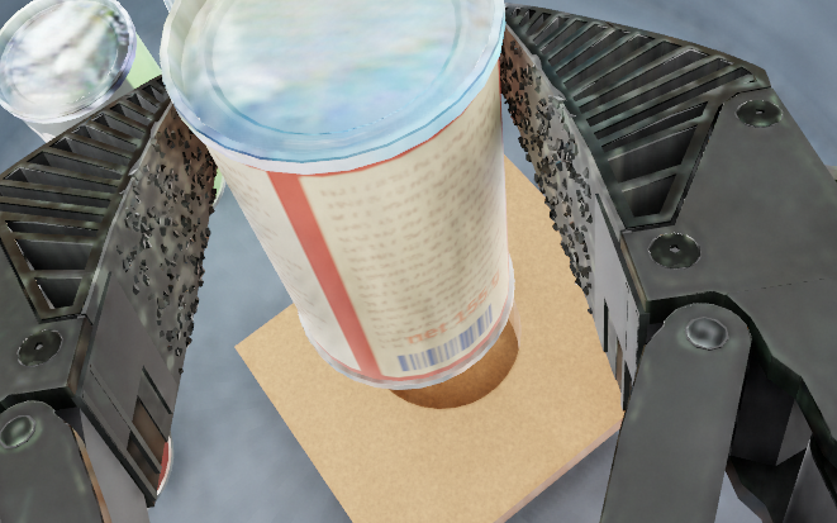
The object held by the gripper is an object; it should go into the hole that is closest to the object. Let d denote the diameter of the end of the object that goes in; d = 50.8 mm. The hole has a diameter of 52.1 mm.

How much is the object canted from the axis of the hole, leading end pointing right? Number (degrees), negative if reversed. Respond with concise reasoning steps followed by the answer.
Leading end at (404, 286)
50 mm back along its center line: (369, 164)
If it were straight, that would be at (374, 197)
The difference has a component of 5.6 px left
At about 5.46 px/mm, that's 5.6 / 5.46 = 1.0 mm
Its top leans asin(1.0 / 50) = 1° that way, so its leading end points right
=> 1
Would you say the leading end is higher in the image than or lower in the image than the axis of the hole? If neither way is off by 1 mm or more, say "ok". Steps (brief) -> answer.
Leading end at (404, 286), hole at (440, 328)
Gap along the axis ≈ 81.3 mm
Pushed straight in, it lands at (430, 365)
Its miss has a component of 36.7 px toward the bottom of the picture
Scale that way ≈ 3.01 px/mm
Offset = 36.7 / 3.01 = 12.2 mm
=> Lower
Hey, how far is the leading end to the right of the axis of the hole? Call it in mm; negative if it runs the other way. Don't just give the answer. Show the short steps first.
Leading end at (404, 286), hole at (440, 328)
Gap along the axis ≈ 81.3 mm
Pushed straight in, it lands at (430, 365)
Its miss has a component of 10.8 px left
Scale that way ≈ 3.07 px/mm
Offset = 10.8 / 3.07 = 3.5 mm
=> -3.5
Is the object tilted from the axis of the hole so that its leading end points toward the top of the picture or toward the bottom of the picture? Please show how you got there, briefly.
Leading end at (404, 286)
50 mm back along its center line: (369, 164)
If it were straight, that would be at (374, 197)
The difference has a component of 34.8 px toward the top of the picture
At about 4.96 px/mm, that's 34.8 / 4.96 = 7.0 mm
Its top leans asin(7.0 / 50) = 8° that way, so its leading end points toward the bottom of the picture
=> Down
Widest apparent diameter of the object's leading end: 217 px
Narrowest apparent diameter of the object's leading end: 193 px
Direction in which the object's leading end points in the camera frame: [0.17, 0.51, 0.84]
